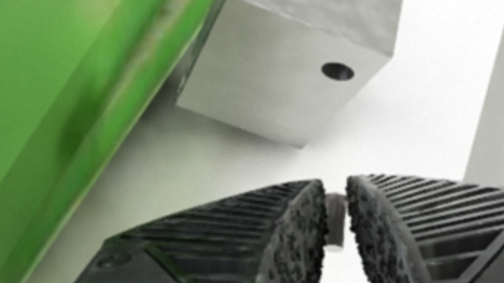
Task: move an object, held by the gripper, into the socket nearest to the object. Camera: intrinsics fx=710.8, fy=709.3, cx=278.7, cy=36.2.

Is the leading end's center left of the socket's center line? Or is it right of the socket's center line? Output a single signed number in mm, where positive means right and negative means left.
5.6

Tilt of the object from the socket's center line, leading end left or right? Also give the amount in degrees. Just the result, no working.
6.4° left

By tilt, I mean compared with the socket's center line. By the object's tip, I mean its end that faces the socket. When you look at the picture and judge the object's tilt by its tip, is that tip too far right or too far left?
The tip is too far left.

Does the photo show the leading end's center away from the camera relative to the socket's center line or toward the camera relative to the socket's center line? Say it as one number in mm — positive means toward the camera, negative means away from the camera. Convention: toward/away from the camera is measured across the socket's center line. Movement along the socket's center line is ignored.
8.7

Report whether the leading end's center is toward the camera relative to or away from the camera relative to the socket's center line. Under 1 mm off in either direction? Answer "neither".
toward

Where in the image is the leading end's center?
[337, 197]

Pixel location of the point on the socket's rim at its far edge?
[336, 80]

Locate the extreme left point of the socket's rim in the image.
[320, 68]

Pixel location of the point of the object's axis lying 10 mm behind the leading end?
[333, 244]

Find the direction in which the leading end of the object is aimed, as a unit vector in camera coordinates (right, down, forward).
[0.11, -0.78, 0.62]

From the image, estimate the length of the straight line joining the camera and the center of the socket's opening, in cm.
17.4 cm

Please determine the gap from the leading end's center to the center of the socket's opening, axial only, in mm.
35.1

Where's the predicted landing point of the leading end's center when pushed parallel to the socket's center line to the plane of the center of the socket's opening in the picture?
[364, 57]
